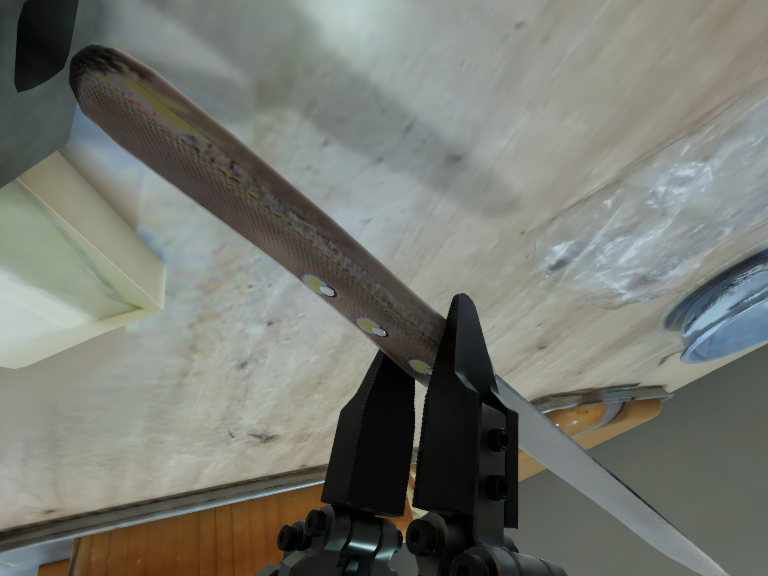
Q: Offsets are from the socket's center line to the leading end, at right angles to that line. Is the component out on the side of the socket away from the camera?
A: Yes
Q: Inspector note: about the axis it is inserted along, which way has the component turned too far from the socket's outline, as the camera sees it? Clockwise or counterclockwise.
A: counterclockwise
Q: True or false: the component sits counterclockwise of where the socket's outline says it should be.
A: True.
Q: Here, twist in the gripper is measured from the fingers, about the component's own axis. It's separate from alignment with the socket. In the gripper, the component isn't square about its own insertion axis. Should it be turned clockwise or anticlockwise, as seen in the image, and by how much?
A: clockwise, 6°
